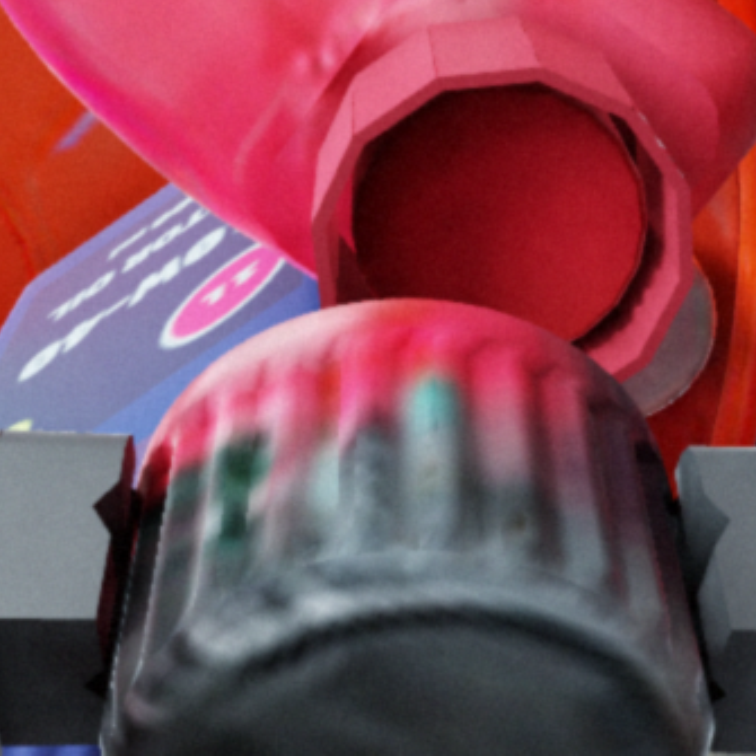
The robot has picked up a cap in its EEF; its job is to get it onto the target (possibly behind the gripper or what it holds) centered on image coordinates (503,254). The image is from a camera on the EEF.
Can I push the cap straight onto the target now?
No. Tilt the cap's rear end 9° towards the camera, pivoting on its leading end. Move the cap 12.3 mm right and 11.7 mm towards the camera. Then push it straight on.
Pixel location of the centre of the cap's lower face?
[403, 525]
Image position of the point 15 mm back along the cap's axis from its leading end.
[406, 663]
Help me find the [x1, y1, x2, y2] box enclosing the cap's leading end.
[135, 300, 669, 717]
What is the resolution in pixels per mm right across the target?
10.1
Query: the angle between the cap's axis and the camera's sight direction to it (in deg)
41
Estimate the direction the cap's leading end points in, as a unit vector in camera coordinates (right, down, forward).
[-0.03, -0.42, 0.90]
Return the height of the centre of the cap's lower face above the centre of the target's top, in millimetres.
27.1
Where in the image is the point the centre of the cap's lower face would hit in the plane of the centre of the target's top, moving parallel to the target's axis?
[396, 377]
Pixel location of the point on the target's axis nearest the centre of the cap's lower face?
[534, 378]
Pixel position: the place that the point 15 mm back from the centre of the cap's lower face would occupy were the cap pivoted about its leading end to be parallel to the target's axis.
[408, 637]
